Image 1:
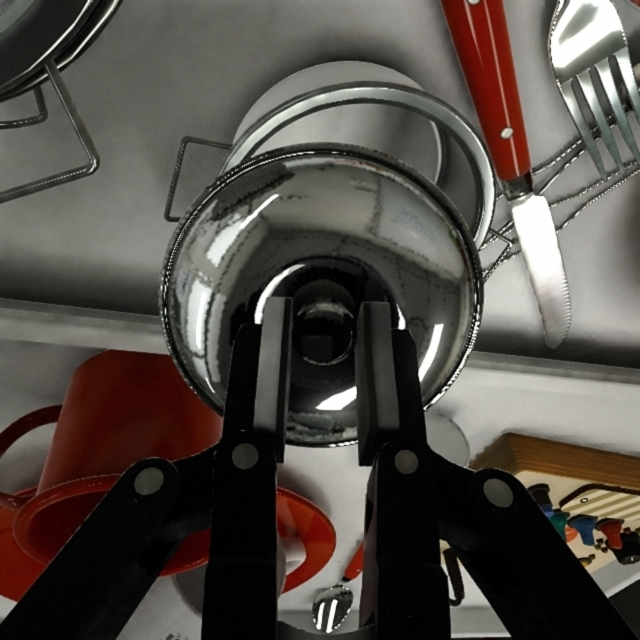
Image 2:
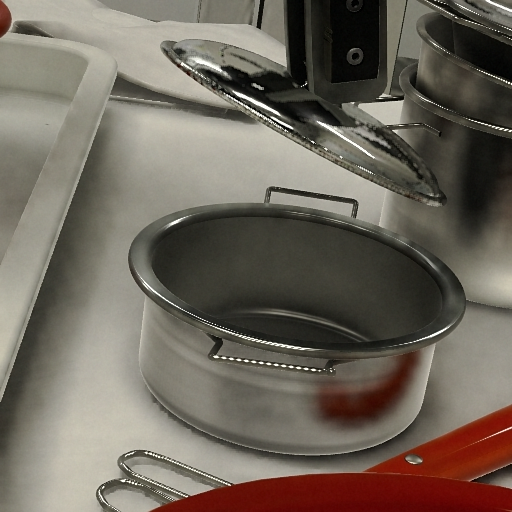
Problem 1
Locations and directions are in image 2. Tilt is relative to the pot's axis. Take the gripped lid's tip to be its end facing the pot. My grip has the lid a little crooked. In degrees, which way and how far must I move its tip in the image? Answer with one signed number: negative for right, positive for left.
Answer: -20°

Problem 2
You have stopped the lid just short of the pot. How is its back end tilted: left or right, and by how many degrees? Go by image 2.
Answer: Right, 20°

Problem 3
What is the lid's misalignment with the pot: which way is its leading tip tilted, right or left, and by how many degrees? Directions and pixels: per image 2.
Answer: Left, 20 degrees

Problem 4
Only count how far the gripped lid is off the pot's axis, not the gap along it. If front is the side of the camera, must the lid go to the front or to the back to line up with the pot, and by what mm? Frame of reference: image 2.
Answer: To the front, 14 mm.

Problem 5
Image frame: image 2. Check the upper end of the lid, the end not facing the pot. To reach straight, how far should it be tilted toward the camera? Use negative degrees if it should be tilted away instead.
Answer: 12°

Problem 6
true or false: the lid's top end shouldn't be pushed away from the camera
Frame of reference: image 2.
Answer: true

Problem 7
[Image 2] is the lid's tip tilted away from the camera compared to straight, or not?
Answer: no

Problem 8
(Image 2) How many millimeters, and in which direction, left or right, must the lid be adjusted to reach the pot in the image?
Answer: 6 mm, right

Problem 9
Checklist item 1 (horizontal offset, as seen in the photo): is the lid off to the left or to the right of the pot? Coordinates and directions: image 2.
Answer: Left
